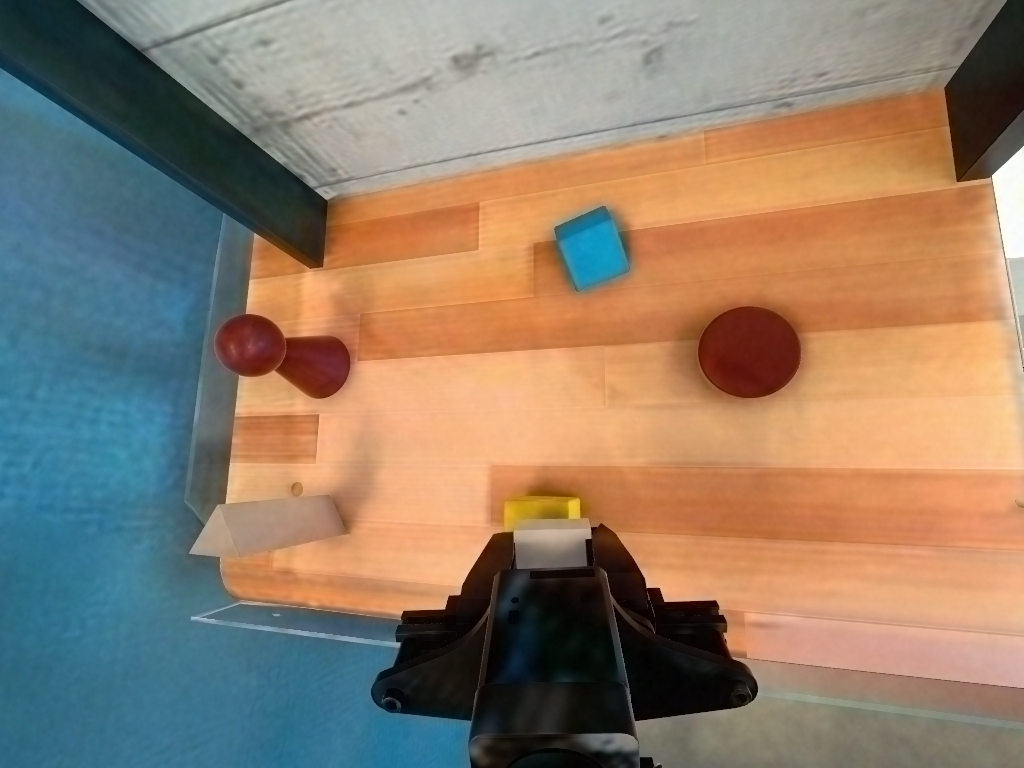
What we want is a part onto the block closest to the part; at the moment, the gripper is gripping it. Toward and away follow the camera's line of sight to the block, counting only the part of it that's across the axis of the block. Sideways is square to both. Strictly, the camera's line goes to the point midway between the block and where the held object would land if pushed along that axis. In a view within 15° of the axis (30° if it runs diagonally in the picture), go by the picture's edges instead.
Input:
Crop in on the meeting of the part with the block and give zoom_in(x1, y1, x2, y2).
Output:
zoom_in(450, 430, 670, 650)
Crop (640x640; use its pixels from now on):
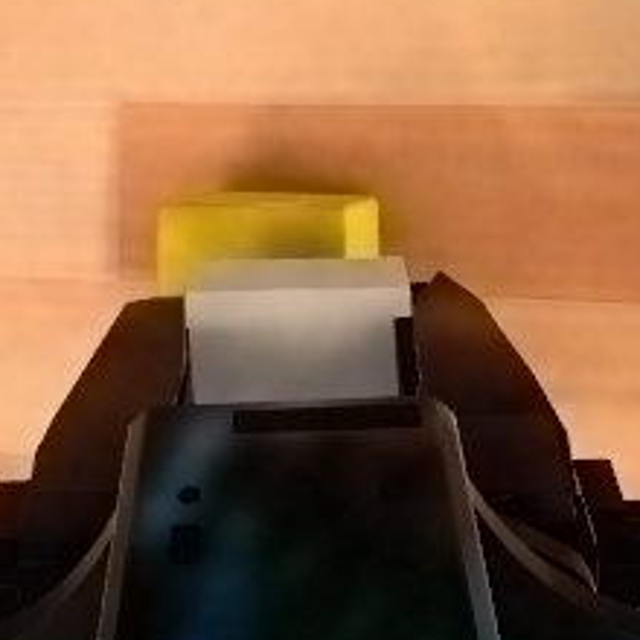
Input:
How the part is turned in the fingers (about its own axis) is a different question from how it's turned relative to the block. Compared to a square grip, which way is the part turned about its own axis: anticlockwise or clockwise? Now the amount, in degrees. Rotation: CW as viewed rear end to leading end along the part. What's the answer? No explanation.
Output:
1.6 degrees clockwise
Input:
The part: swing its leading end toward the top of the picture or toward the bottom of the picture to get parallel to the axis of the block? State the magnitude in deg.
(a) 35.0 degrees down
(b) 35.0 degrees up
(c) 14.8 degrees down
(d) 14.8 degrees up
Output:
c
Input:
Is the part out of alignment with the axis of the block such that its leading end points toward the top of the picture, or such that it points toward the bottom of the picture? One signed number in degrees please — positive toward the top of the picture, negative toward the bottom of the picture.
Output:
14.8
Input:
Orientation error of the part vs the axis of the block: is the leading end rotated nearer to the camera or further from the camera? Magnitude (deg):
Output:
5.8 degrees further
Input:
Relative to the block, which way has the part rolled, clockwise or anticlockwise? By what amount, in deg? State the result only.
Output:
1.1 degrees anticlockwise
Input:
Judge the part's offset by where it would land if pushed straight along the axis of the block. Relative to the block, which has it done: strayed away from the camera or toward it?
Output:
toward
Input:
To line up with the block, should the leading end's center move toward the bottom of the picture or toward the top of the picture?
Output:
Up
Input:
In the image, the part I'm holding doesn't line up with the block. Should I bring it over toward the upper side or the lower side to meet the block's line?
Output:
upper
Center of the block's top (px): (248, 305)
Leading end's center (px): (300, 363)
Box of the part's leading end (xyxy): [191, 256, 410, 470]
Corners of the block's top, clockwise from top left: (154, 200), (346, 205), (348, 417), (151, 403)
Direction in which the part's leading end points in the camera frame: [0.08, 0.00, 1.00]
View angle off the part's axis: 19.0 degrees
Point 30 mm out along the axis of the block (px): (189, 335)
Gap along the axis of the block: 12.0 mm
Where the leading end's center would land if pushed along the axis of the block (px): (318, 350)
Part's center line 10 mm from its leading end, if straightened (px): (284, 376)
